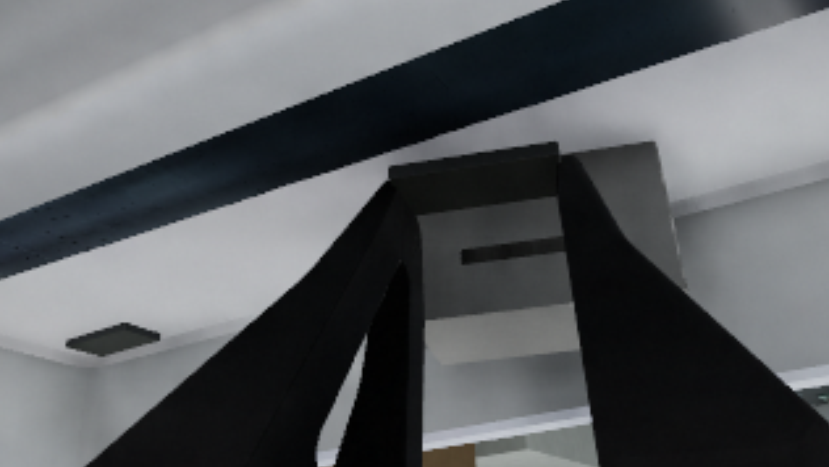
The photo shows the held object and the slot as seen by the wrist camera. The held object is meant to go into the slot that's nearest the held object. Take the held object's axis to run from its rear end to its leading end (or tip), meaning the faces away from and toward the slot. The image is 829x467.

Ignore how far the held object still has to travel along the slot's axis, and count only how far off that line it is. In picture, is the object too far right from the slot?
No
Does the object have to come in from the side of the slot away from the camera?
No
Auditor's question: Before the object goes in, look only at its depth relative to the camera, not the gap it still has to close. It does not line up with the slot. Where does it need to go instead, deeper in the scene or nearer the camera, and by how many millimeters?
Deeper in the scene, 2 mm
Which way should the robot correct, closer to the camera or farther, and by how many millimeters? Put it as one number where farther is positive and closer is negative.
+2 mm
